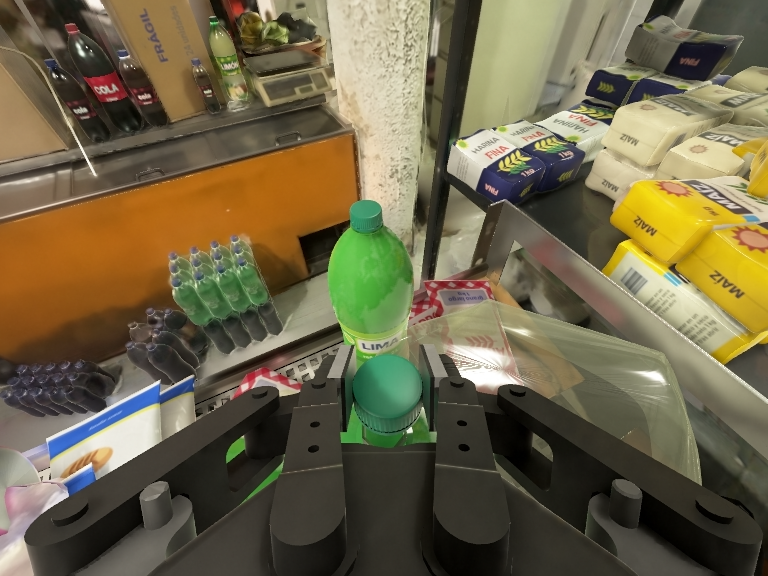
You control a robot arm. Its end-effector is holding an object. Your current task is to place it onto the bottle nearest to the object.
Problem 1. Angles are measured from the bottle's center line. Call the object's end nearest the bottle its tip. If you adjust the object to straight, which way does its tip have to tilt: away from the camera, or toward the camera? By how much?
Away from the camera, 4.4 degrees

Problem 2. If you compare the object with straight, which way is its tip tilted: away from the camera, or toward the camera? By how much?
Toward the camera, 4.4 degrees

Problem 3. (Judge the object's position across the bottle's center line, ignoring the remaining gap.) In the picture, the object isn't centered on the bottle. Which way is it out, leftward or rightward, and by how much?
Rightward, 2.7 mm
